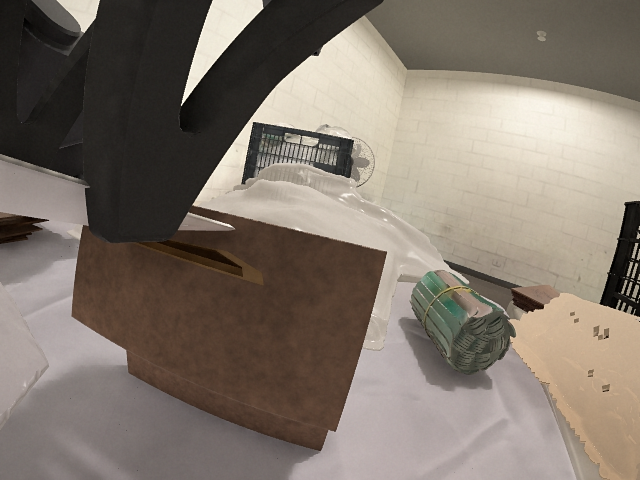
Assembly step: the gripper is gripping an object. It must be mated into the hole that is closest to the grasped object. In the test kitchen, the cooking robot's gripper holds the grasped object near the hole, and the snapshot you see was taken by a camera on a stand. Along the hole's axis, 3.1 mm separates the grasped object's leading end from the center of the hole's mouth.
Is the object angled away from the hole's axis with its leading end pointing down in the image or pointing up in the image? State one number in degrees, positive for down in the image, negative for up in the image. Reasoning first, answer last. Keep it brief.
Leading end at [171, 228]
50 mm back along its center line: [5, 196]
If it were straight, that would be at [2, 200]
The difference has a component of 3.5 px up in the image
At about 6.81 px/mm, that's 3.5 / 6.81 = 0.5 mm
Its tail end leans asin(0.5 / 50) = 1° that way, so its leading end points down in the image
Answer: 1
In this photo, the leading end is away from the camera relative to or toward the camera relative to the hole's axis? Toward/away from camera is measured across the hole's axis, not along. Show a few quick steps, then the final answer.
Leading end at [171, 228], hole at [172, 246]
Gap along the axis ≈ 3.1 mm
Pushed straight in, it lands at [177, 229]
Its miss has a component of 3.5 px toward the camera
Scale that way ≈ 2.81 px/mm
Offset = 3.5 / 2.81 = 1.2 mm
Answer: Toward
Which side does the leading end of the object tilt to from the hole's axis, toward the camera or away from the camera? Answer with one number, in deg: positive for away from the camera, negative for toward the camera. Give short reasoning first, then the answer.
If it were straight, the object would be seen about 35° from end-on
It's seen about 34° from end-on
Its tail end leans 35 - 34 = 1° toward the camera, so its leading end points away from the camera
Answer: 1
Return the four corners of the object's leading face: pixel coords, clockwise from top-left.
[125, 227], [229, 228], [229, 230], [124, 229]
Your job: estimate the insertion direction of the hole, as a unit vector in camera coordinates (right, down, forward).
[0.13, 0.06, 0.99]
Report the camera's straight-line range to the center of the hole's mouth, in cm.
9.1 cm
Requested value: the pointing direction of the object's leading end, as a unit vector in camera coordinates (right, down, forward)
[0.10, 0.07, 0.99]
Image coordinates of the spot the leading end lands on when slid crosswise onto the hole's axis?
[165, 245]
